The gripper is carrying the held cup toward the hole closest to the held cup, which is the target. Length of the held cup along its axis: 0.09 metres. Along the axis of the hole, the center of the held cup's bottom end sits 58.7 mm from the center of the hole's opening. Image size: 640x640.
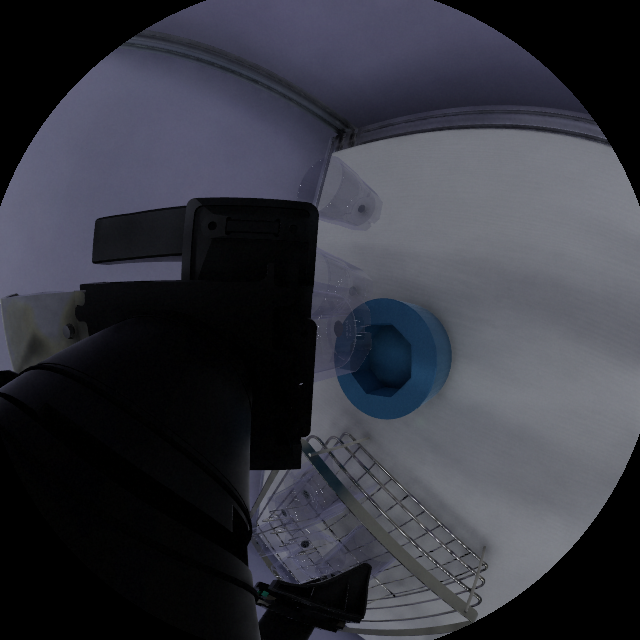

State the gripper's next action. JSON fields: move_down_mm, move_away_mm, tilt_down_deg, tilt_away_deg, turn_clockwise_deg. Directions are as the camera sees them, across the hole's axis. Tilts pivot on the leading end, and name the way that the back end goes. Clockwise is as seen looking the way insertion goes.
{"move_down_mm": 28.0, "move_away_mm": 10.5, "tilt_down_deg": 0, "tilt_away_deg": -15, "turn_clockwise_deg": 0}
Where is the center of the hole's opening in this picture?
(378, 360)
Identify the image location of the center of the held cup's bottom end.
(346, 330)
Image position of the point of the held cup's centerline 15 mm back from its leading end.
(329, 331)
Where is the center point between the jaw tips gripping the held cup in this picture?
(268, 324)
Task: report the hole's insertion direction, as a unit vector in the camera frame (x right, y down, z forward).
[0.73, 0.04, 0.68]
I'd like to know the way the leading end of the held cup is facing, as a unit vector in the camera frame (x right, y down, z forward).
[0.89, 0.00, 0.46]
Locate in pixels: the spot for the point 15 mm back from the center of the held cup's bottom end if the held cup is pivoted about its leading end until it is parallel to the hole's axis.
(332, 330)
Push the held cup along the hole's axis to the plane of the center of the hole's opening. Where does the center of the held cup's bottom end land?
(385, 331)
